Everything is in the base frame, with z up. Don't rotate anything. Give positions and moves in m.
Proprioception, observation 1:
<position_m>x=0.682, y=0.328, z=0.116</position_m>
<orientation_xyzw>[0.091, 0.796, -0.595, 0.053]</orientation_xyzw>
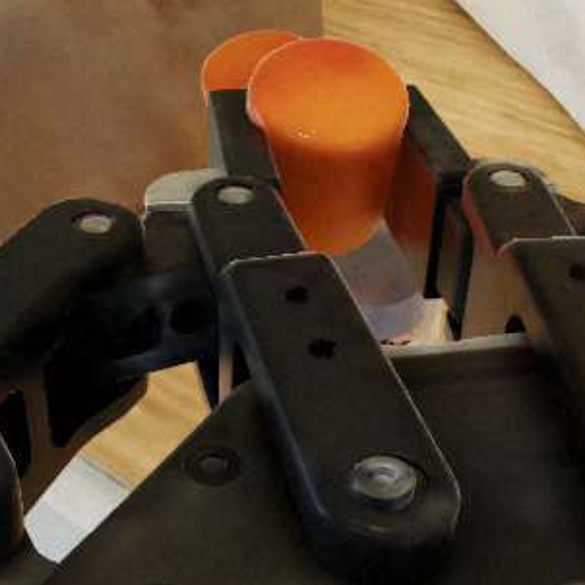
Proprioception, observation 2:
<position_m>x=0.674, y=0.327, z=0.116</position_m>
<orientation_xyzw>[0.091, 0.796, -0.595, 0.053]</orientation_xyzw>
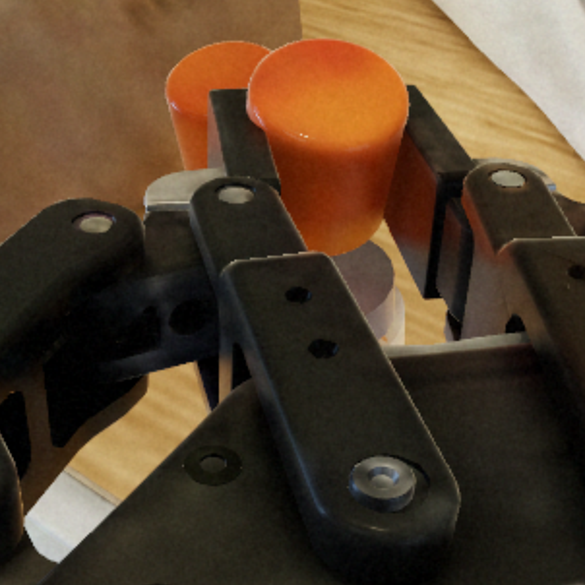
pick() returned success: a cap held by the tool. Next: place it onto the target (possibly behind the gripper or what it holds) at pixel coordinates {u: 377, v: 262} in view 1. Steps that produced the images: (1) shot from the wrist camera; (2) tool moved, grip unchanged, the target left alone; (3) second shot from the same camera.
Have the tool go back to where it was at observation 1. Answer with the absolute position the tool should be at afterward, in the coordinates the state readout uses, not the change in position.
x=0.682, y=0.328, z=0.116
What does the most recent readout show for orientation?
[0.091, 0.796, -0.595, 0.053]
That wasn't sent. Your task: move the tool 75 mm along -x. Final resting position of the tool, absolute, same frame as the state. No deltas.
x=0.599, y=0.327, z=0.116
